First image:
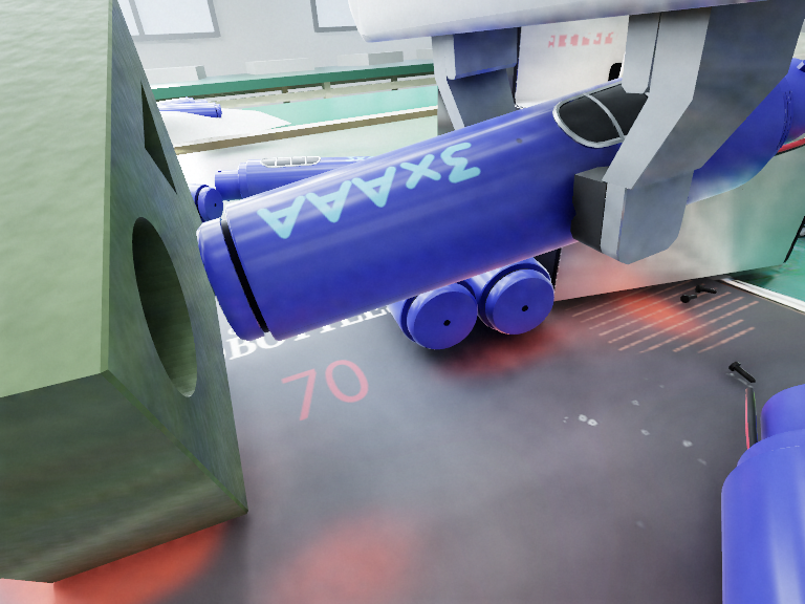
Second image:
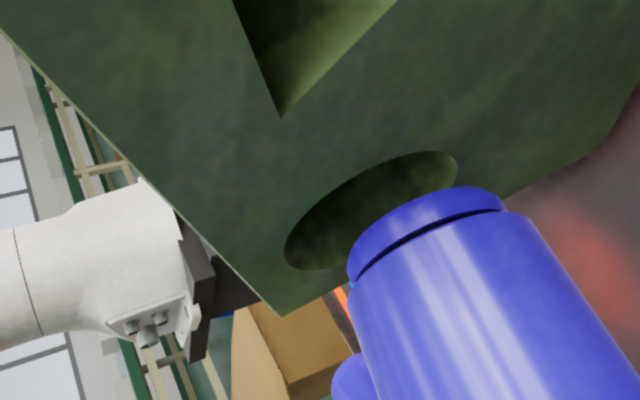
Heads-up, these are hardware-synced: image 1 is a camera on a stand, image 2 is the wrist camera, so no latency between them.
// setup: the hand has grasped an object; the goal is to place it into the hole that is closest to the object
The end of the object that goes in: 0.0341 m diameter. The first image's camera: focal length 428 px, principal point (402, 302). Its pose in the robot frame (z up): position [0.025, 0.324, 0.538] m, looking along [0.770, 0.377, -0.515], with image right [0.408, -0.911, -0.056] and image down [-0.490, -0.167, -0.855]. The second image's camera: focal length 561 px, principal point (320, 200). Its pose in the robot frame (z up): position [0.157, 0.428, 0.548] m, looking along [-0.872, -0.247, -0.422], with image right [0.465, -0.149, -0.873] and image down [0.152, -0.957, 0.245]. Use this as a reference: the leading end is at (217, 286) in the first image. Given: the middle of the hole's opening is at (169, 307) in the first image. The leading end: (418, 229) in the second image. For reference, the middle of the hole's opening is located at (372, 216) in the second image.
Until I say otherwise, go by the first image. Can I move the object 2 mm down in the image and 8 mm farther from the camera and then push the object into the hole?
No. That move goes the wrong way. Tilt the object's back end 7° down in the image and 2° farther from the camera, pivoting on its leading end. Shift the object 2 mm down in the image and 8 mm closer to the camera. Then push it straight in.
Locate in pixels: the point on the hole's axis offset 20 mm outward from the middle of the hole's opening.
(272, 285)
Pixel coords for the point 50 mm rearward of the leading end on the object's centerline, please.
(421, 219)
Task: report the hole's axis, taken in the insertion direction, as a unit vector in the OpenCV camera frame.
[-0.93, 0.23, -0.28]
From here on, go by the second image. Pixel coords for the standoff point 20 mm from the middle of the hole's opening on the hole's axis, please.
(428, 310)
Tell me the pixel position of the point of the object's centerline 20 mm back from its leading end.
(474, 339)
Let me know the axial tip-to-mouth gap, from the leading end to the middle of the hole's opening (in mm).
9 mm
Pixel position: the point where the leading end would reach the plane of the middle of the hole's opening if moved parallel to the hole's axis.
(392, 189)
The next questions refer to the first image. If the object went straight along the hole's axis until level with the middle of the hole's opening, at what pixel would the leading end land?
(174, 295)
